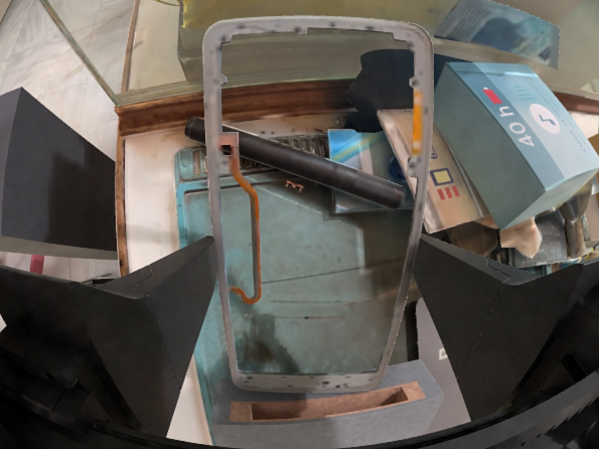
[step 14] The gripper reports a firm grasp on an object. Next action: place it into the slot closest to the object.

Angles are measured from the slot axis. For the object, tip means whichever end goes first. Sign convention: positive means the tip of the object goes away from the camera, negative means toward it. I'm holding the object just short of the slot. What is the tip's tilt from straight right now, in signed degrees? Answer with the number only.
5.2
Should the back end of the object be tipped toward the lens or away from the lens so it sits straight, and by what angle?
Away from the lens, 5.2°
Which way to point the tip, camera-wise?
Toward the camera.
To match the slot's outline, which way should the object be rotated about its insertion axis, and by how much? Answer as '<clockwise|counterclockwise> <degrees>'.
counterclockwise 6.9
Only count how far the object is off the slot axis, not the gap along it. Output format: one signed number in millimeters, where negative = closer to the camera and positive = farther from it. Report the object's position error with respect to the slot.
9
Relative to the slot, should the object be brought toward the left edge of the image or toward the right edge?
It should be brought toward the right edge.
